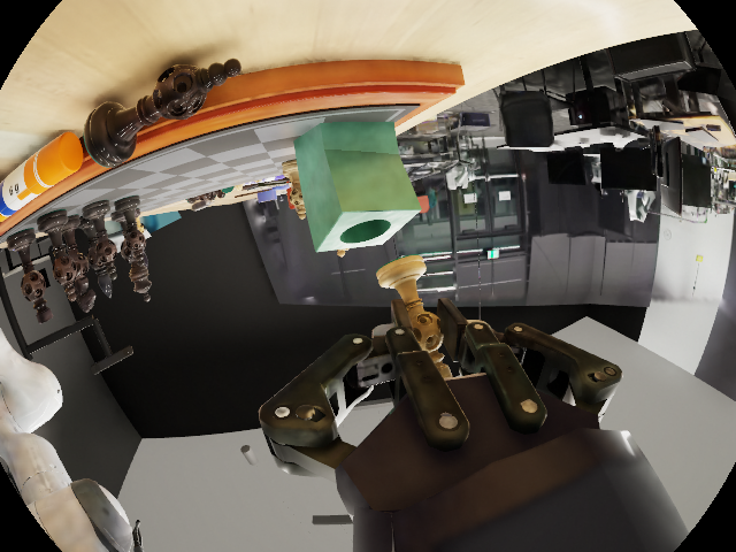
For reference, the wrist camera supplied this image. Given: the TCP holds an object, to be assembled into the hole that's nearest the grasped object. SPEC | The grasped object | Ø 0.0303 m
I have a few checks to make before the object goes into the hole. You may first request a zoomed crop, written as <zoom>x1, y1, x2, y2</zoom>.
<zoom>280, 160, 510, 390</zoom>
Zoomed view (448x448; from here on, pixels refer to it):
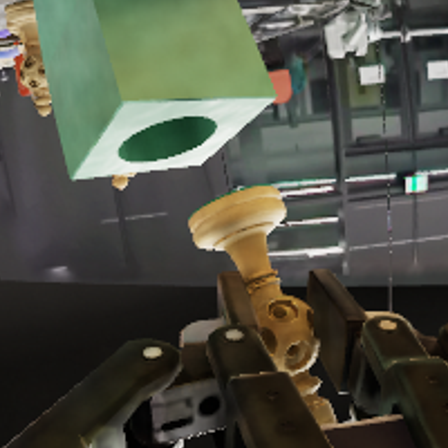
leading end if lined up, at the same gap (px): x=191, y=217
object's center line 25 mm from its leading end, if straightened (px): x=257, y=279
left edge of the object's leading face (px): x=187, y=219
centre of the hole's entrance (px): x=167, y=141
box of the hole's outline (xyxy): [117, 116, 217, 162]
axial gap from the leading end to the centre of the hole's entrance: 26.9 mm
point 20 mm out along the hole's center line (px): x=185, y=197
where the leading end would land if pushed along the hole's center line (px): x=207, y=127

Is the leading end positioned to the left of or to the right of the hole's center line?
right

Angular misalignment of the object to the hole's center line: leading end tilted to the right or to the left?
left

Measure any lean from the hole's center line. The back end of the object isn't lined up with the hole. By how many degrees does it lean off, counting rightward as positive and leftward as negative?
+2°

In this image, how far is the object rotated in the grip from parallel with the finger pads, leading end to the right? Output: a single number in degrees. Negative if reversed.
-15

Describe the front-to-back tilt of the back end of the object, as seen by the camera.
Leaning toward the camera
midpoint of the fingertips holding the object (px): x=273, y=298
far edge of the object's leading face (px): x=234, y=215
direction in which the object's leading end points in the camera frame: [-0.30, -0.92, 0.26]
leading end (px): x=232, y=203
